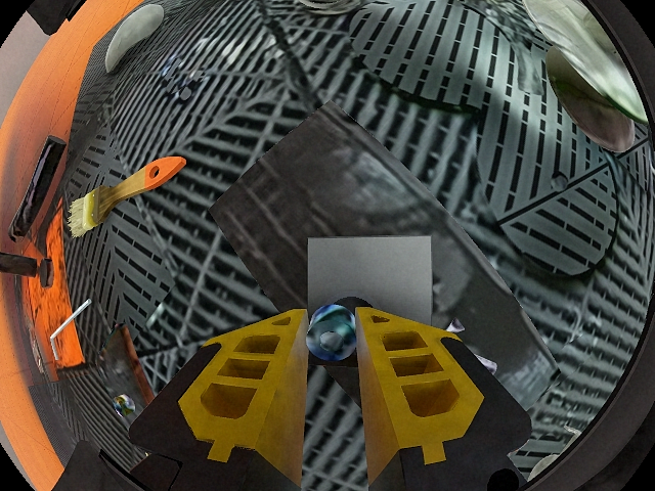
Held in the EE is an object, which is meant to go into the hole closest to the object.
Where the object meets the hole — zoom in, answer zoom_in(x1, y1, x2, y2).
zoom_in(260, 240, 400, 380)
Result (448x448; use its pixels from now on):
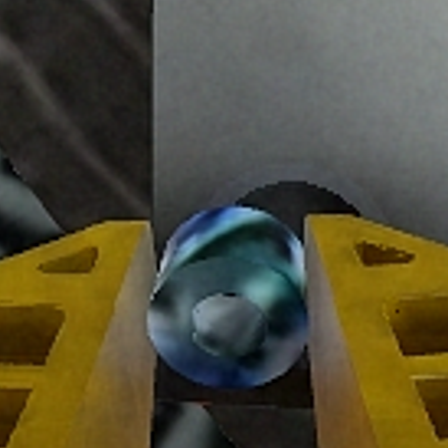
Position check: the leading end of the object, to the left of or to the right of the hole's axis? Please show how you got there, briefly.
Leading end at (235, 266), hole at (291, 267)
Gap along the axis ≈ 8.4 mm
Pushed straight in, it lands at (244, 254)
Its miss has a component of 47.0 px left
Scale that way ≈ 7.46 px/mm
Offset = 47.0 / 7.46 = 6.3 mm
Answer: left
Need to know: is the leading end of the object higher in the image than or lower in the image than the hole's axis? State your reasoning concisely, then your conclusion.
Leading end at (235, 266), hole at (291, 267)
Gap along the axis ≈ 8.4 mm
Pushed straight in, it lands at (244, 254)
Its miss has a component of 12.2 px toward the top of the picture
Scale that way ≈ 7.32 px/mm
Offset = 12.2 / 7.32 = 1.7 mm
Answer: higher
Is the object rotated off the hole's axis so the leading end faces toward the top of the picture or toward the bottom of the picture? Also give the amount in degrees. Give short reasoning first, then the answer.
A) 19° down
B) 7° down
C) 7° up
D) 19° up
Leading end at (235, 266)
10 mm back along its center line: (229, 311)
If it were straight, that would be at (221, 284)
The difference has a component of 28.1 px toward the bottom of the picture
At about 8.51 px/mm, that's 28.1 / 8.51 = 3.3 mm
Its tail end leans asin(3.3 / 10) = 19° that way, so its leading end points toward the top of the picture
Answer: D
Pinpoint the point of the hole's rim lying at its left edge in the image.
(205, 265)
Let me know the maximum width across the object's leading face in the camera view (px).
143 px
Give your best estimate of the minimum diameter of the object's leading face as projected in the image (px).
121 px
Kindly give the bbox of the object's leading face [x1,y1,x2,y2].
[164, 203, 307, 325]
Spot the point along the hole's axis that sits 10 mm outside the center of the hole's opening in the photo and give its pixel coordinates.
(284, 284)
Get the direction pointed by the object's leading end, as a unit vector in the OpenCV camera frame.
[0.08, -0.24, 0.97]
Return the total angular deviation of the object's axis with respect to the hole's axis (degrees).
20°
